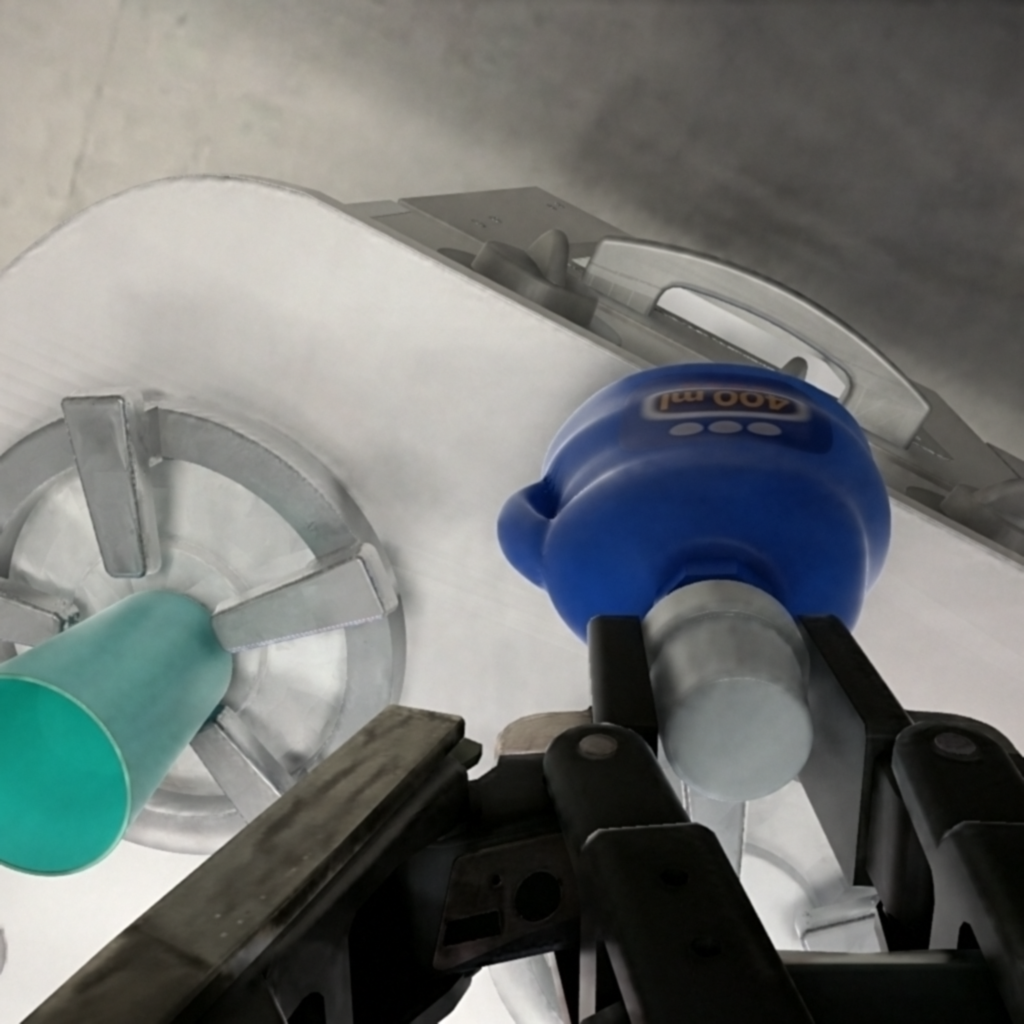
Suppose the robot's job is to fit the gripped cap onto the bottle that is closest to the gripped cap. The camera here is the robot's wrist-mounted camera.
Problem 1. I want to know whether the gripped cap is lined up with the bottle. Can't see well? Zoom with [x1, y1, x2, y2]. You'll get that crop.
[640, 500, 930, 790]
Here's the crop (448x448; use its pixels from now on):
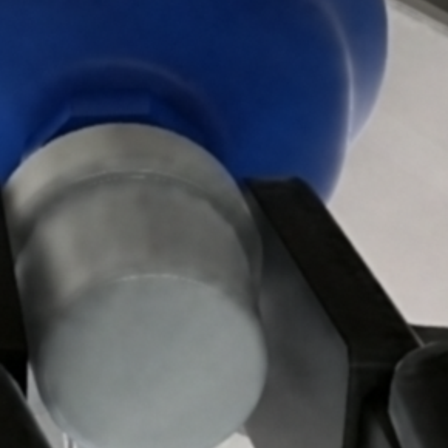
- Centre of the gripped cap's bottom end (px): (116, 242)
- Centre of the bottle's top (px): (114, 202)
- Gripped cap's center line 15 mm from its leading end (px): (137, 320)
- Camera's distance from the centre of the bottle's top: 18.3 cm
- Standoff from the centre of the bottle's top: 10.4 mm
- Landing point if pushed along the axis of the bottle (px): (117, 201)
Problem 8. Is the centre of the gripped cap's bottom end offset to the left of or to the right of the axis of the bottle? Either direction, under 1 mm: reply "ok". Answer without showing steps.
ok
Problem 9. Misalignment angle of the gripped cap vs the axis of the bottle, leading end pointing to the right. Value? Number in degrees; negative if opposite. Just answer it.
-7
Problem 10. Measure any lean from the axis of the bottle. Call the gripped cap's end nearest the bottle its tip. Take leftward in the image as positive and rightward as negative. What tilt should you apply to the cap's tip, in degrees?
-7°
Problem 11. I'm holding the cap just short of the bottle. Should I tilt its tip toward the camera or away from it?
Away from the camera.
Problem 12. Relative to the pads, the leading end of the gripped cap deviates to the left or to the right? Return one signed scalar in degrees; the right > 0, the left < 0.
2
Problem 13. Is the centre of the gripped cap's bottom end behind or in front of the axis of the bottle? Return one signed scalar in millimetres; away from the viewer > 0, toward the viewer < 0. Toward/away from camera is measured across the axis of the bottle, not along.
-0.1
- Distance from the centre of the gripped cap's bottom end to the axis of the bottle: 0.2 mm
